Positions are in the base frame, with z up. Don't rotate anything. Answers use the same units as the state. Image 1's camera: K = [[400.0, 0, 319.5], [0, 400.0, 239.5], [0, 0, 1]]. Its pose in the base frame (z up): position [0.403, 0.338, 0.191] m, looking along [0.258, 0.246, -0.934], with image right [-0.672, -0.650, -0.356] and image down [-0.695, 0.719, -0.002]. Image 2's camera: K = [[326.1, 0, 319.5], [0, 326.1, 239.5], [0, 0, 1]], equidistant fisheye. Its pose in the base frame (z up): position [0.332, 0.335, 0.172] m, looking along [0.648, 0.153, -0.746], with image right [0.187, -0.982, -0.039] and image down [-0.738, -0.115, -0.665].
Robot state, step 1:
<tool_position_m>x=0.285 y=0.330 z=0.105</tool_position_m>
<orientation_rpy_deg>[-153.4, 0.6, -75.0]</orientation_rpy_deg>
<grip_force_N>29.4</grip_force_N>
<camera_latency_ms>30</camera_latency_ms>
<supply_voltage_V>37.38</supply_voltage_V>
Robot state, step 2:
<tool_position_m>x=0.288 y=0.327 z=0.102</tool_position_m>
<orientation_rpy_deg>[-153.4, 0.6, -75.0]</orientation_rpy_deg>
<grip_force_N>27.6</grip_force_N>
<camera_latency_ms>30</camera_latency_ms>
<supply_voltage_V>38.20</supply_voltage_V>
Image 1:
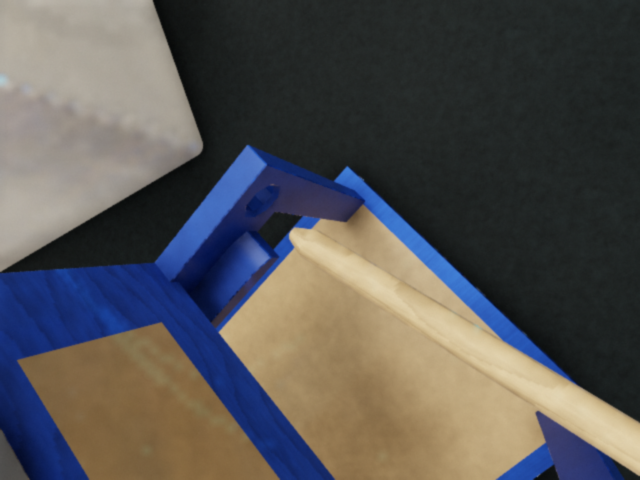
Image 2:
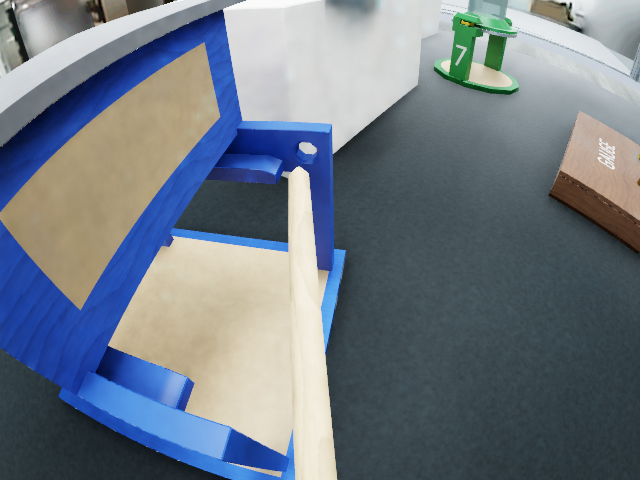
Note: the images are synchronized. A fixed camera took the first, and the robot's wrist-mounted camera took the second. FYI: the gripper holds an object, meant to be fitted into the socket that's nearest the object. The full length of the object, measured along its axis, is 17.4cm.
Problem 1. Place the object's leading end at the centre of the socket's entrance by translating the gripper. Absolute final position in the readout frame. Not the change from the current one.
x=0.301 y=0.327 z=0.102

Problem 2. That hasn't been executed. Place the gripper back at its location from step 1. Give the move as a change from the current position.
x=-0.003 y=0.003 z=0.003

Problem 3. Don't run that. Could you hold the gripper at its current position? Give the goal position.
x=0.288 y=0.327 z=0.102
